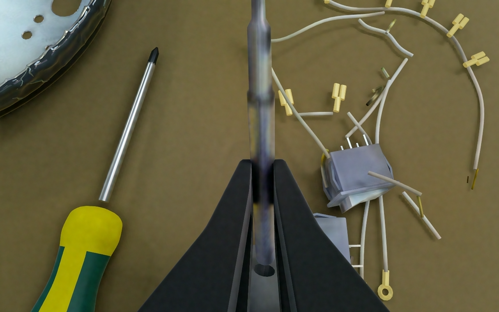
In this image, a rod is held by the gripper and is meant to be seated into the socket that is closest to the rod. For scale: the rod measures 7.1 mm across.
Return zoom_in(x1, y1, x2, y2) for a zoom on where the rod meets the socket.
zoom_in(210, 180, 320, 290)
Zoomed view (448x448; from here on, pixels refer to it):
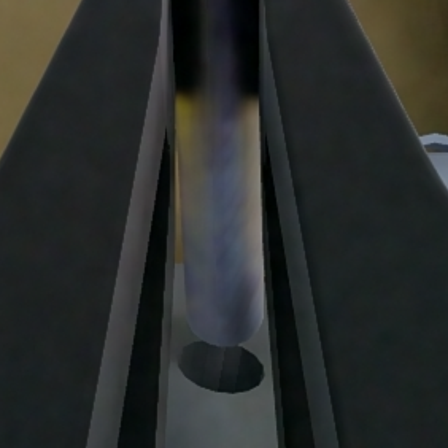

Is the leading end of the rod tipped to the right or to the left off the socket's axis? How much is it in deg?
Right, 7 degrees

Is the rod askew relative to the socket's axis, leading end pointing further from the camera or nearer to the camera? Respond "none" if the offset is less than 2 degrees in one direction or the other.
Further

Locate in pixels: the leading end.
(224, 319)

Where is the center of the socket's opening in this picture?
(220, 365)

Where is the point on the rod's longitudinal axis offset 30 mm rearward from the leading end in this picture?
(218, 88)

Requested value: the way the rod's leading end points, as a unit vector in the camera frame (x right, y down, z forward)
[0.05, 0.79, 0.61]

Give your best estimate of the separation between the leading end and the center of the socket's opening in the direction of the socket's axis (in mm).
4.7 mm

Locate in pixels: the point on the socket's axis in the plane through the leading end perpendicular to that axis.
(228, 321)

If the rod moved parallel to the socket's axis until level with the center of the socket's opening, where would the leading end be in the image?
(217, 363)

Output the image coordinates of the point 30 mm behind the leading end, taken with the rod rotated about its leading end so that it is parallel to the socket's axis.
(277, 16)
